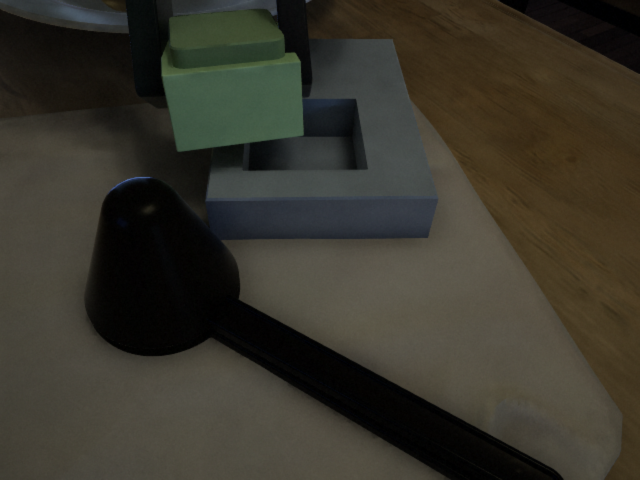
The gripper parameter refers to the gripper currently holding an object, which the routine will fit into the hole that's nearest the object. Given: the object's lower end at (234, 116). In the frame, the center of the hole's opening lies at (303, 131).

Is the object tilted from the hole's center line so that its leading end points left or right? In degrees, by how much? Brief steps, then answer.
Leading end at (234, 116)
20 mm back along its center line: (225, 42)
If it were straight, that would be at (227, 48)
The difference has a component of 3.0 px left
At about 4.09 px/mm, that's 3.0 / 4.09 = 0.7 mm
Its upper end leans asin(0.7 / 20) = 2° that way, so its leading end points right
So: 2° right
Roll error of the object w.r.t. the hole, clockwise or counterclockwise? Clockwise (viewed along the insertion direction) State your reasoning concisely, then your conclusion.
Across its leading end, its midline runs from (175, 124) to (292, 110)
Matched to the hole, that would run from (176, 119) to (293, 114)
So it's rolled about 10° counterclockwise
So: counterclockwise
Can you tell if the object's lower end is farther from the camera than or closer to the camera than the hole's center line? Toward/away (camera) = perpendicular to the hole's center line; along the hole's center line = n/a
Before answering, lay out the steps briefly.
Leading end at (234, 116), hole at (303, 131)
Gap along the axis ≈ 6.1 mm
Pushed straight in, it lands at (236, 135)
Its miss has a component of 1.8 px closer to the camera
Scale that way ≈ 2.15 px/mm
Offset = 1.8 / 2.15 = 0.8 mm
So: closer
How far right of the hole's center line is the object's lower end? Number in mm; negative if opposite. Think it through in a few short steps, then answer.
Leading end at (234, 116), hole at (303, 131)
Gap along the axis ≈ 6.1 mm
Pushed straight in, it lands at (236, 135)
Its miss has a component of 67.1 px left
Scale that way ≈ 3.55 px/mm
Offset = 67.1 / 3.55 = 18.9 mm
So: -18.9
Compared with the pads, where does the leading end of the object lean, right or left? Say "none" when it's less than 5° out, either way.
none
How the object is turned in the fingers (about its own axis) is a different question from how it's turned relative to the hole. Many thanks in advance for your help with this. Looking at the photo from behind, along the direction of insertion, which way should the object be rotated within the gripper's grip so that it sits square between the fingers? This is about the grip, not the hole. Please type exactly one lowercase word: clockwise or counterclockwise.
clockwise
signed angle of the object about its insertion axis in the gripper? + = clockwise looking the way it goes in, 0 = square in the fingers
-9°
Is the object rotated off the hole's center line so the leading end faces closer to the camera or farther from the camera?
closer
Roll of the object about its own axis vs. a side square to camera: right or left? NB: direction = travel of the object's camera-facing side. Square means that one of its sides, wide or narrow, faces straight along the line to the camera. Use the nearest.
right
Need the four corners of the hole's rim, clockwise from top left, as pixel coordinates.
(247, 98), (356, 98), (368, 169), (242, 170)
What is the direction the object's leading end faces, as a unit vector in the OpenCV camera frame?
[0.02, 0.78, 0.62]
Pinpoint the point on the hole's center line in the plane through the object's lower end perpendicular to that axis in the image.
(303, 113)
